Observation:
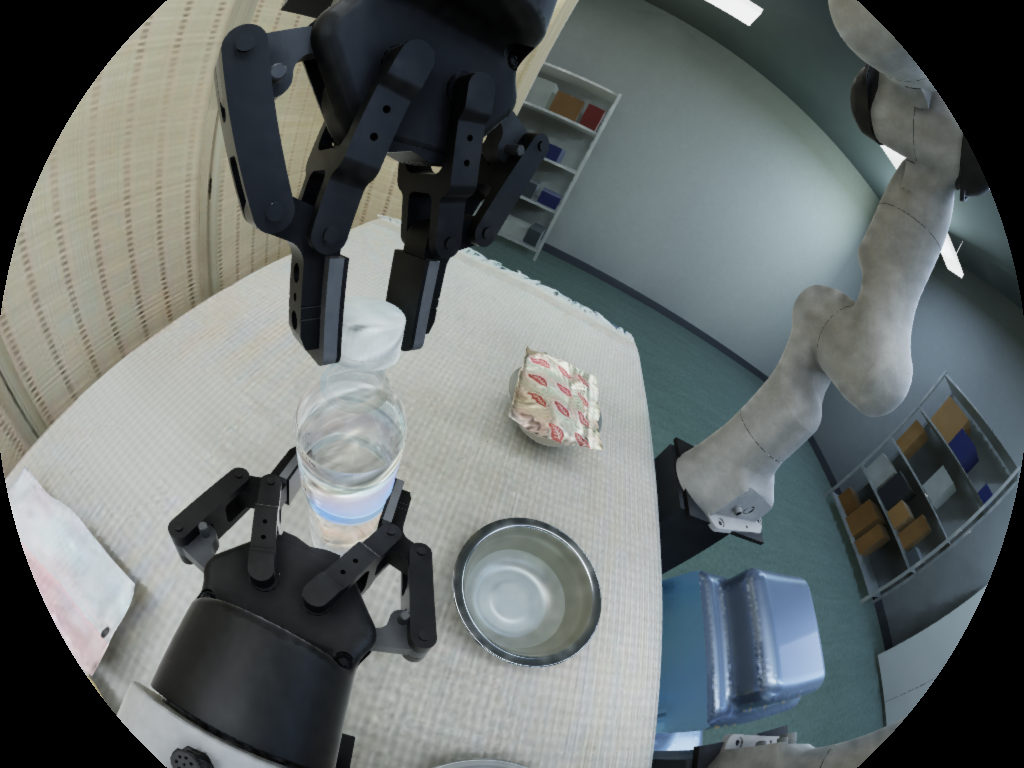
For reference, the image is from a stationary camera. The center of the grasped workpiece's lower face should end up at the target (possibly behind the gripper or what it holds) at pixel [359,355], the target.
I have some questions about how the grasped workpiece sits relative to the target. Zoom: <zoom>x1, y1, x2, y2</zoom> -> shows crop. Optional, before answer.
<zoom>290, 280, 420, 410</zoom>
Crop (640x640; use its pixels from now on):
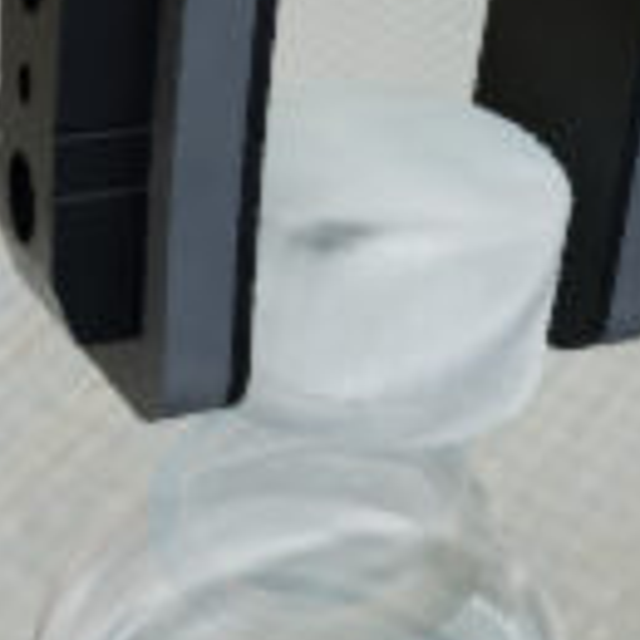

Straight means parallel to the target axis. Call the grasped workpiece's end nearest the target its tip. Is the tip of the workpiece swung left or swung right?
It's swung right.

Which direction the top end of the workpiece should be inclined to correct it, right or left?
It should be inclined to the right.

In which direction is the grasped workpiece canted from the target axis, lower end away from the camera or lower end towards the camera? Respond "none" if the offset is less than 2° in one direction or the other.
towards

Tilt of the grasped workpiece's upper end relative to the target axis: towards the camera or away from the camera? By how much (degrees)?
10° away

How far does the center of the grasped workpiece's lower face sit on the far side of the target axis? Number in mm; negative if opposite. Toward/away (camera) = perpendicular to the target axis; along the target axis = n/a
-2.0

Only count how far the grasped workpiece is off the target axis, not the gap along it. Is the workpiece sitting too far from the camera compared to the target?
No
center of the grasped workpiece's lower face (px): (354, 341)
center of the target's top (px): (340, 372)
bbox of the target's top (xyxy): [191, 277, 486, 479]
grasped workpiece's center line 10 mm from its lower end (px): (370, 228)
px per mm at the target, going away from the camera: 8.0
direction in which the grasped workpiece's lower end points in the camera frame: [-0.32, 0.82, 0.48]
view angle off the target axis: 49°
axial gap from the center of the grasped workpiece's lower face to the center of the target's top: 5.2 mm
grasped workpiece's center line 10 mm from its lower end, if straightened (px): (371, 240)
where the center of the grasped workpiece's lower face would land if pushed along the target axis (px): (346, 390)
